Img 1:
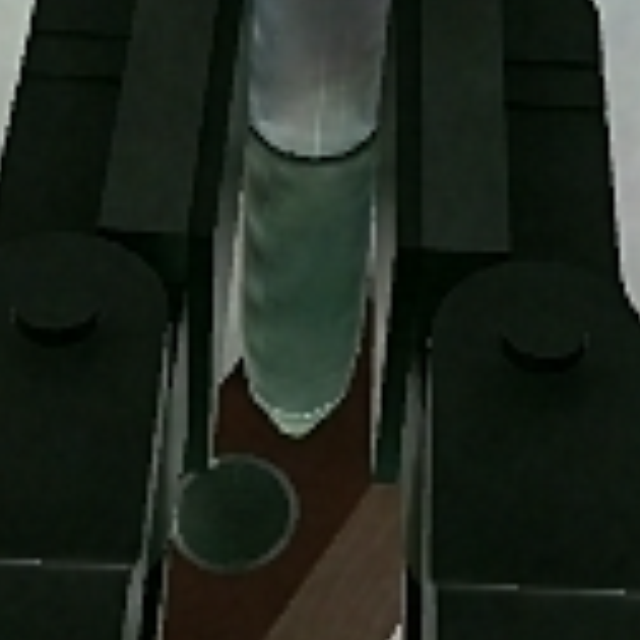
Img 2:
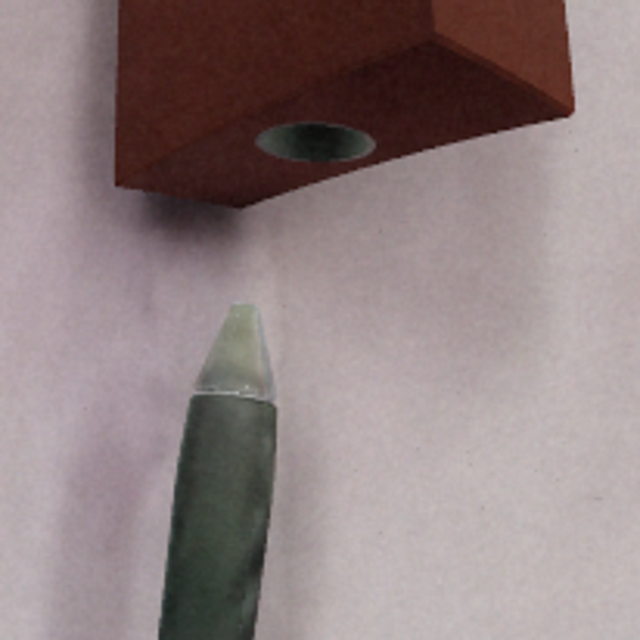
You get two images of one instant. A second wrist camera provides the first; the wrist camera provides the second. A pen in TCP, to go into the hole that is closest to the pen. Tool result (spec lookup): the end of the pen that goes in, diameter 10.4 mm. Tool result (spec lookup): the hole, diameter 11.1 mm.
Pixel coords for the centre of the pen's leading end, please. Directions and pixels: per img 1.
(295, 421)
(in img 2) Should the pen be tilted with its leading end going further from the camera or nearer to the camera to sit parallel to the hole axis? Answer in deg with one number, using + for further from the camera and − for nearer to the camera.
-1
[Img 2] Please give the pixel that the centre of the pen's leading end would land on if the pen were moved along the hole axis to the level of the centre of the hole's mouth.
(246, 139)
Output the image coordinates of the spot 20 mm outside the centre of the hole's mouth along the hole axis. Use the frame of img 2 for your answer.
(315, 316)
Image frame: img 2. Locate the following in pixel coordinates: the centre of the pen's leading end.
(244, 304)
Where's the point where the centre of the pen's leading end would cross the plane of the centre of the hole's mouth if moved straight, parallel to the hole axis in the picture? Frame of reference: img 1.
(308, 510)
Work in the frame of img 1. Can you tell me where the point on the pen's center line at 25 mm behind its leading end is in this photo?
(303, 288)
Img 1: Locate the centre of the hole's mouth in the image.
(232, 512)
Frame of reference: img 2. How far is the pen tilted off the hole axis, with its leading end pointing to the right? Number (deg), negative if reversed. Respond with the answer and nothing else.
+5
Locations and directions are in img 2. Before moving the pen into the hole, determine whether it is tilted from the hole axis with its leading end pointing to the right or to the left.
Right
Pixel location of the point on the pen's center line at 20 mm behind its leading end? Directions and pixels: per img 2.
(224, 489)
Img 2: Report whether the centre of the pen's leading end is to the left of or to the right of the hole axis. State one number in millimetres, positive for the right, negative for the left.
-7.3
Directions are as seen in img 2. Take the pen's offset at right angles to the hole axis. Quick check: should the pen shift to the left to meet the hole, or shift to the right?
It should shift to the right.
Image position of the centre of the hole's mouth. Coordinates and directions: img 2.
(315, 143)
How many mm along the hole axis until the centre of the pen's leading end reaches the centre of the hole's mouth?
19.1 mm
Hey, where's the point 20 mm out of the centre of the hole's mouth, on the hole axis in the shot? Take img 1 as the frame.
(214, 420)
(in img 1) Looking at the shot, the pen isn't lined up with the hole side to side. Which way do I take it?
Left
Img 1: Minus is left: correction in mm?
-7.2 mm
